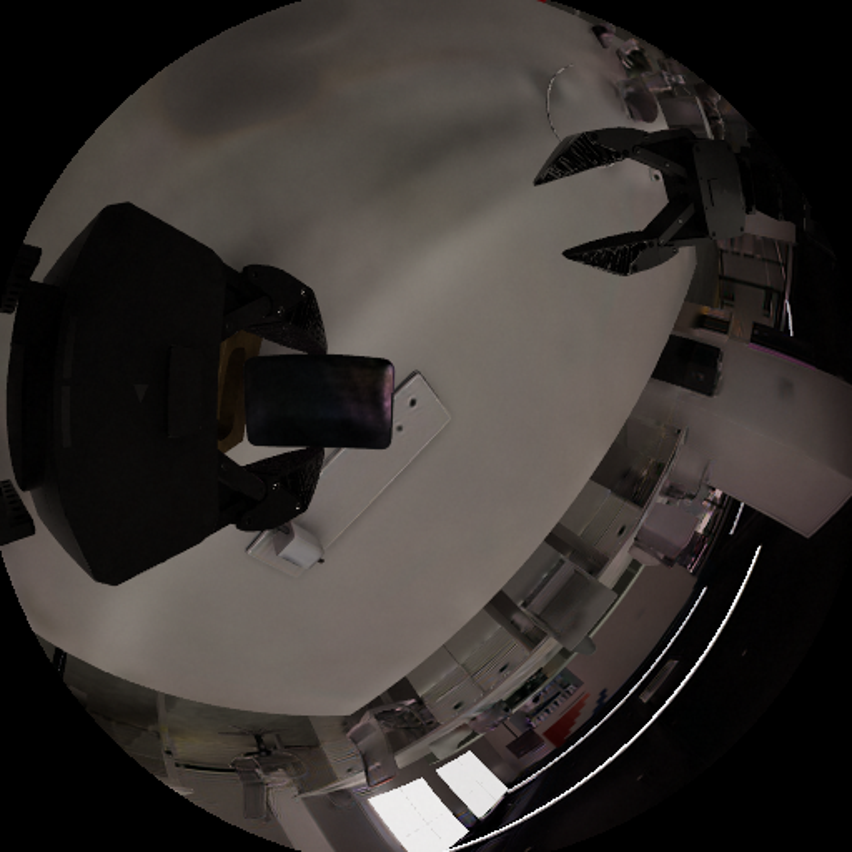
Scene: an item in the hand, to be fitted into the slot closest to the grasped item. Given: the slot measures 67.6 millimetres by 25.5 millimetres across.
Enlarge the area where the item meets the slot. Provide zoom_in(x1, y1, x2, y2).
zoom_in(130, 300, 410, 580)
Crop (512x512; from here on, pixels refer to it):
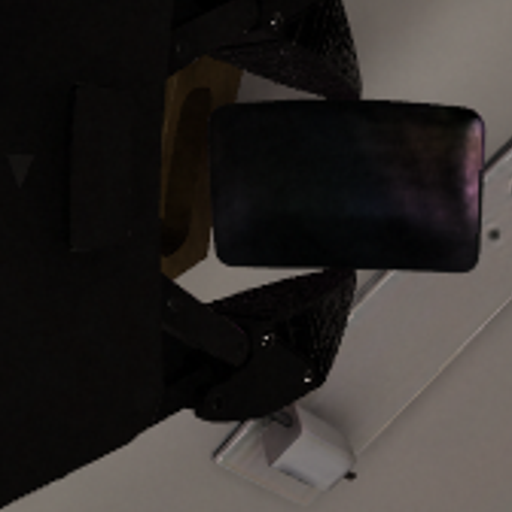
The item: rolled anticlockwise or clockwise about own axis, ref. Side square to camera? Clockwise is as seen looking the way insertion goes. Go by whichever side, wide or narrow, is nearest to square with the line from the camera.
anticlockwise
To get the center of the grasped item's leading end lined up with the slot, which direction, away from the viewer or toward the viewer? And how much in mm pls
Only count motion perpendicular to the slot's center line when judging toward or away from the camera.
Hard to tell from this view: probably between 7.0 mm toward and 5.0 mm away. A closer look or another angle would help.
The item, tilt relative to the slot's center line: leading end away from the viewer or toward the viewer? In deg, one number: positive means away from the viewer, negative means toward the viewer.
+1
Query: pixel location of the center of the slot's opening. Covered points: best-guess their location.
(184, 172)
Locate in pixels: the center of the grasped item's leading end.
(212, 183)
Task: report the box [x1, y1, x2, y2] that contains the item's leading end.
[203, 112, 221, 251]
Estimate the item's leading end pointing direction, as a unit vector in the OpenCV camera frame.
[-0.99, -0.03, -0.17]
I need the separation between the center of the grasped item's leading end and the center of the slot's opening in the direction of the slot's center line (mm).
13.3
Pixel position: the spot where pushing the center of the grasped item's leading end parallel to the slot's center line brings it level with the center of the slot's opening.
(183, 174)
